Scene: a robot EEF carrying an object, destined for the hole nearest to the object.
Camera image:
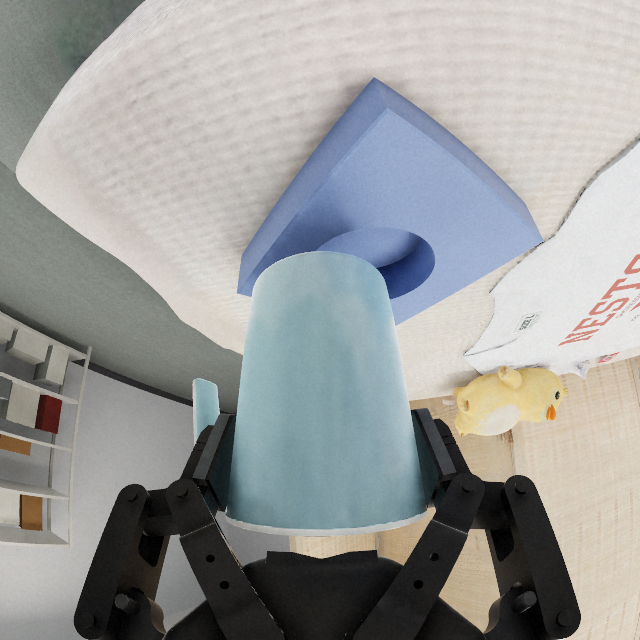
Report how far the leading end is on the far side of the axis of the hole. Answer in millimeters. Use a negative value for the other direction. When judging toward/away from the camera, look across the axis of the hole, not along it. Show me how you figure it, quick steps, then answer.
Leading end at (319, 289), hole at (371, 271)
Gap along the axis ≈ 19.8 mm
Pushed straight in, it lands at (318, 257)
Its miss has a component of 17.7 px toward the camera
Scale that way ≈ 1.06 px/mm
Offset = 17.7 / 1.06 = 16.7 mm
So: -16.7
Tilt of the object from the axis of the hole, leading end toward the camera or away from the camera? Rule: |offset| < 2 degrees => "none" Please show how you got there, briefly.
Leading end at (319, 289)
50 mm back along its center line: (322, 388)
If it were straight, that would be at (321, 388)
The difference has a component of 0.5 px toward the camera
At about 0.61 px/mm, that's 0.5 / 0.61 = 0.8 mm
Its back end leans asin(0.8 / 50) = 1° that way, so its leading end points away from the camera
So: none
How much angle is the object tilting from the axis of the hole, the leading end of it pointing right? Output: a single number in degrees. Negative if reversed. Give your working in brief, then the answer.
Leading end at (319, 289)
50 mm back along its center line: (322, 388)
If it were straight, that would be at (321, 388)
The difference has a component of 1.0 px right
At about 2.31 px/mm, that's 1.0 / 2.31 = 0.4 mm
Its back end leans asin(0.4 / 50) = 0° that way
So: 0
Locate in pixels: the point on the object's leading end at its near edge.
(310, 248)
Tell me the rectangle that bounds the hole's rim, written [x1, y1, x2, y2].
[306, 227, 434, 303]
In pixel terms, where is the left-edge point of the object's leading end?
(257, 294)
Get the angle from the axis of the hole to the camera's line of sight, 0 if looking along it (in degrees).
56 degrees
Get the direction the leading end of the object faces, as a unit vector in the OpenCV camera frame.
[-0.03, -0.89, 0.46]
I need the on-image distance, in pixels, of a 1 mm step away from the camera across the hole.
1.0
